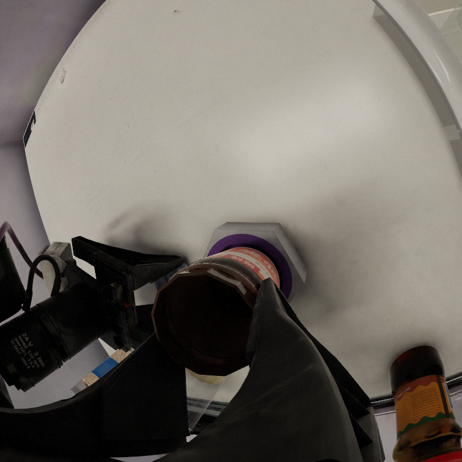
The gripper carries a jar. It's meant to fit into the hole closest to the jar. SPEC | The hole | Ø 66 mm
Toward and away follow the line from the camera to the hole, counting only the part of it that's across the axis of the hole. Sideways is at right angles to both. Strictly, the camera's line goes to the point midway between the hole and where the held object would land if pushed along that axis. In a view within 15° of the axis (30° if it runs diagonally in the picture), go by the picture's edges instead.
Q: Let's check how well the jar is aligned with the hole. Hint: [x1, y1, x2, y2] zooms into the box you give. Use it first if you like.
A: [130, 190, 360, 420]
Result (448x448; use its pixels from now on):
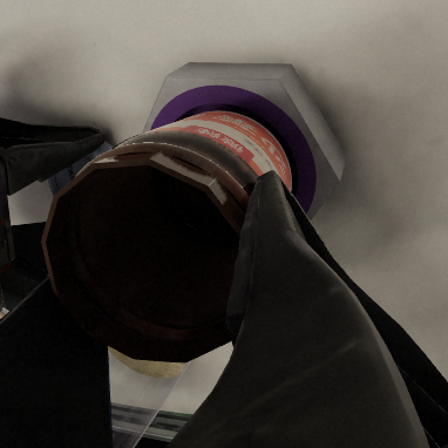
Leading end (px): [221, 180]
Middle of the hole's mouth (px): [226, 171]
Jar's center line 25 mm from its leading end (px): [208, 194]
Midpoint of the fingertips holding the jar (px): [150, 215]
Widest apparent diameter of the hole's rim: 144 px
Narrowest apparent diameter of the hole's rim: 119 px
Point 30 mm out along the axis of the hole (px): [200, 205]
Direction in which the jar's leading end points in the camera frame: [0.25, -0.01, 0.97]
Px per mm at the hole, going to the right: 2.2
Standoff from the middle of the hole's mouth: 0.008 m
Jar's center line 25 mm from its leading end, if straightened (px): [199, 209]
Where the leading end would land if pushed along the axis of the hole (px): [228, 171]
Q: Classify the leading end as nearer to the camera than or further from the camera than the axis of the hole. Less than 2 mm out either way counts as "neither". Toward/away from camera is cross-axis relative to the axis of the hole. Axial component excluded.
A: neither
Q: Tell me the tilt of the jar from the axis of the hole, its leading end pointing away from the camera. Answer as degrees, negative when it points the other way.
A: +18
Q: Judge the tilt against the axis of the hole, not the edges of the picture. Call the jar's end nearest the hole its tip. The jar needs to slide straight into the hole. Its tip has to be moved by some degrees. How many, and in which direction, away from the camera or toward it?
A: 18 degrees, toward the camera.
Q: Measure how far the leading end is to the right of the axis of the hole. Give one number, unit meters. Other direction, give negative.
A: +0.001
